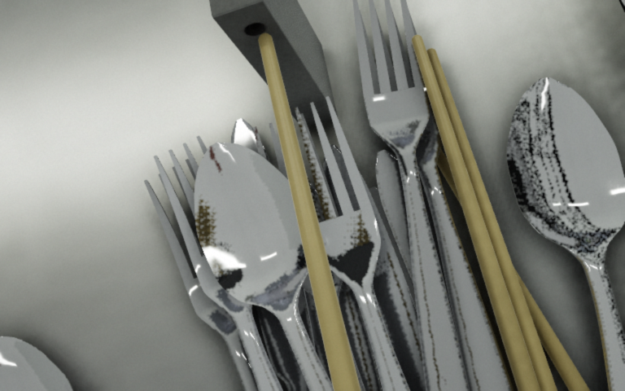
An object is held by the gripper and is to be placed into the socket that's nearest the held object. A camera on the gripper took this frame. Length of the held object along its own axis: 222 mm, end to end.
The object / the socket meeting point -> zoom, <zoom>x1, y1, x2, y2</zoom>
<zoom>220, 20, 340, 140</zoom>
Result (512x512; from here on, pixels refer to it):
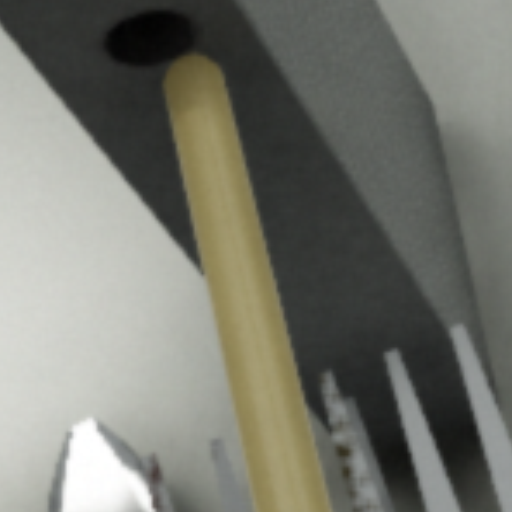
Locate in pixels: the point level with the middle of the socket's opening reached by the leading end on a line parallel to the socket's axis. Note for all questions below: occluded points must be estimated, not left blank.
(185,45)
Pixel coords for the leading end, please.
(189,65)
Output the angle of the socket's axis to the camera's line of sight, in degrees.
58
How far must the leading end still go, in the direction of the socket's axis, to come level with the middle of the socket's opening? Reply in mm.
1.5 mm
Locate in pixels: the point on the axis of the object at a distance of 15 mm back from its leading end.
(235,261)
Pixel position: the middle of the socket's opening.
(150,38)
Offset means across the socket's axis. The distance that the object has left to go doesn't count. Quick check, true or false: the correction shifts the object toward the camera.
True
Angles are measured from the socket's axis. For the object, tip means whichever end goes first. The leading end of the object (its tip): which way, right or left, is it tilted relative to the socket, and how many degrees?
Left, 2°
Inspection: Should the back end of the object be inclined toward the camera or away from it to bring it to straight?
The back end should be inclined 2° away from the camera.
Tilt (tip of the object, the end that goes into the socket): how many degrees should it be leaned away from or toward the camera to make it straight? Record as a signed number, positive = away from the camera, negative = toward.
-2°
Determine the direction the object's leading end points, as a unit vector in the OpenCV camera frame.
[-0.22, -0.92, 0.33]
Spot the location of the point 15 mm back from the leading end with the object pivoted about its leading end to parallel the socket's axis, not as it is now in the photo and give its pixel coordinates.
(228,266)
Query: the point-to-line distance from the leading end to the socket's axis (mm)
2.7
